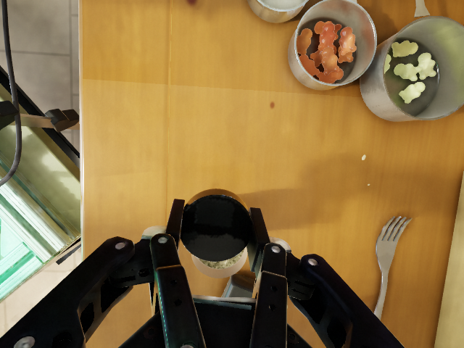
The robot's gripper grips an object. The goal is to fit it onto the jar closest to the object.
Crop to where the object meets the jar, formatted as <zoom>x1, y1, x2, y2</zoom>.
<zoom>70, 130, 280, 340</zoom>
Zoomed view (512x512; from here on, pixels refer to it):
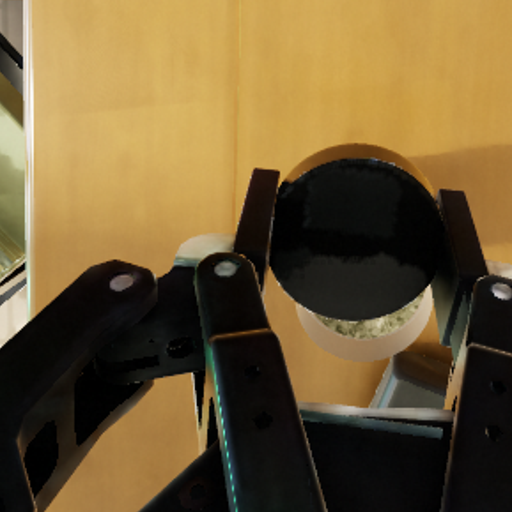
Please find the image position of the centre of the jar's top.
[364, 281]
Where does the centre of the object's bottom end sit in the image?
[355, 222]
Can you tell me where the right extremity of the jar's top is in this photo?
[425, 282]
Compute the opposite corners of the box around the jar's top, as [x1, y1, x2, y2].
[304, 222, 424, 338]
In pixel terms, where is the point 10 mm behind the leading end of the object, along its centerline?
[356, 239]
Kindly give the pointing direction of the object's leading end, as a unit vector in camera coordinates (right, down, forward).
[-0.08, -0.26, 0.96]
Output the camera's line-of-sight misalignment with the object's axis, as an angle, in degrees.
25 deg
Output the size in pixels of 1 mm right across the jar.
3.3
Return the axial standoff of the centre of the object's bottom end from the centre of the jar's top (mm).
19.6 mm
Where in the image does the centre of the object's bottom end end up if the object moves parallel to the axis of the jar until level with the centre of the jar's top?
[356, 203]
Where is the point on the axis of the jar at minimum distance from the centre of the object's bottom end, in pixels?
[364, 308]
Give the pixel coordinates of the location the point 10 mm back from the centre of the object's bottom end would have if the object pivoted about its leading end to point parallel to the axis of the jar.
[354, 234]
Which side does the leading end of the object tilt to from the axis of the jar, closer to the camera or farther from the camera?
closer
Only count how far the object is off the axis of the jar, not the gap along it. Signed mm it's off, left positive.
3.1 mm
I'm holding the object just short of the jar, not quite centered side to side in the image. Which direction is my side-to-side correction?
Rightward.
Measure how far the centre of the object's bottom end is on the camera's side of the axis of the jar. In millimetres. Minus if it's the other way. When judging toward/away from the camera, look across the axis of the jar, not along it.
24.2
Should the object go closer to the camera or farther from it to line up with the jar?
Farther
